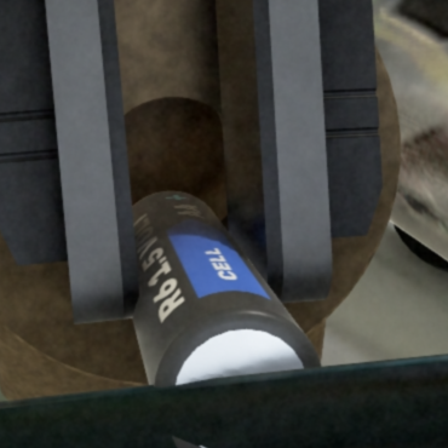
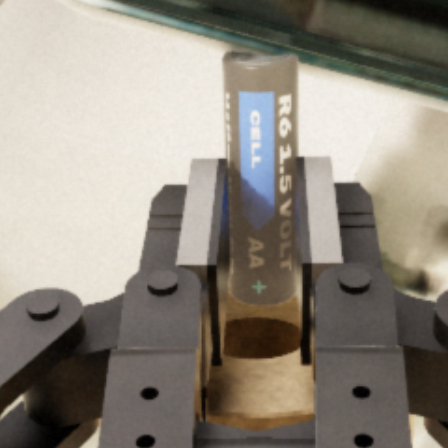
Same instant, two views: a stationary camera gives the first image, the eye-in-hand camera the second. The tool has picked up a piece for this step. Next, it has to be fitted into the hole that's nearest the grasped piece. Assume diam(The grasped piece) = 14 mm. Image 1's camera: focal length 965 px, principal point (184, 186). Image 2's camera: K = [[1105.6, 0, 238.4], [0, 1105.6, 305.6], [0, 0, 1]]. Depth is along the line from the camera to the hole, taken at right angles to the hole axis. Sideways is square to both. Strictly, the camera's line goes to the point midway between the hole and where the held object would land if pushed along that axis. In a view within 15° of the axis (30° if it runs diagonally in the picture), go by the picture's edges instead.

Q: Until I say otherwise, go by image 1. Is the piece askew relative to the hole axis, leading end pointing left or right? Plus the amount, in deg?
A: left, 2°

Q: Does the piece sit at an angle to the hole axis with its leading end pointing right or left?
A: left

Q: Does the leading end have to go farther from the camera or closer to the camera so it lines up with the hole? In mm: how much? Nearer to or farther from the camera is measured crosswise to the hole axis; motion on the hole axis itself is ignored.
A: closer, 7.1 mm

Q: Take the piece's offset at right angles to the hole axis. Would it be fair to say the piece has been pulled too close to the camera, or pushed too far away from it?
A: pushed

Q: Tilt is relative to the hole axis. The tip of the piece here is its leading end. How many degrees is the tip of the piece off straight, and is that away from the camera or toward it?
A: 3°, away from the camera
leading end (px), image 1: (168, 241)
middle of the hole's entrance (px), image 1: (172, 170)
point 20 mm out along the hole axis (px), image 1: (193, 212)
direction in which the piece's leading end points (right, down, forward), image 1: [-0.14, -0.19, 0.97]
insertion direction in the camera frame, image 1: [-0.13, -0.26, 0.96]
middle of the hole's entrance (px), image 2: (255, 337)
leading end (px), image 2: (263, 296)
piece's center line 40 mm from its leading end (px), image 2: (260, 103)
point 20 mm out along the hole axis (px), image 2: (254, 242)
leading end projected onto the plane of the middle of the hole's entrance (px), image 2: (263, 321)
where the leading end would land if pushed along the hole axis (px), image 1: (163, 228)
